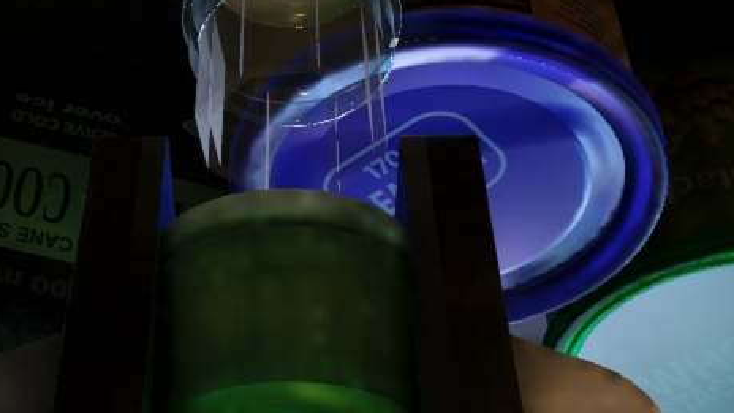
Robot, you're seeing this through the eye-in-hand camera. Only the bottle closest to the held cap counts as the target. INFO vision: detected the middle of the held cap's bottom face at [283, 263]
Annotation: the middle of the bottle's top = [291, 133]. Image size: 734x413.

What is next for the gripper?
Tilt the held cap's tail end 10° closer to the camera, pivoting on its leading end. Move the held cap 1.7 mm farther from the camera. Then push it straight on.
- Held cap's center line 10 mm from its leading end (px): [285, 358]
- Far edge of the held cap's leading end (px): [283, 330]
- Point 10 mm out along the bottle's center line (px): [292, 202]
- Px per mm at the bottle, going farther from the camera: 6.9
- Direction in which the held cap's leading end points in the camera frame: [0.04, -0.77, 0.63]

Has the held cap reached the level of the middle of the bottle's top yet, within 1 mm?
No
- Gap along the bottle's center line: 19.5 mm
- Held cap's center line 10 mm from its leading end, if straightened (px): [283, 348]
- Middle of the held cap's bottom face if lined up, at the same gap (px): [292, 275]
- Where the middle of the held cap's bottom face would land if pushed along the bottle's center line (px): [283, 122]
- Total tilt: 10°
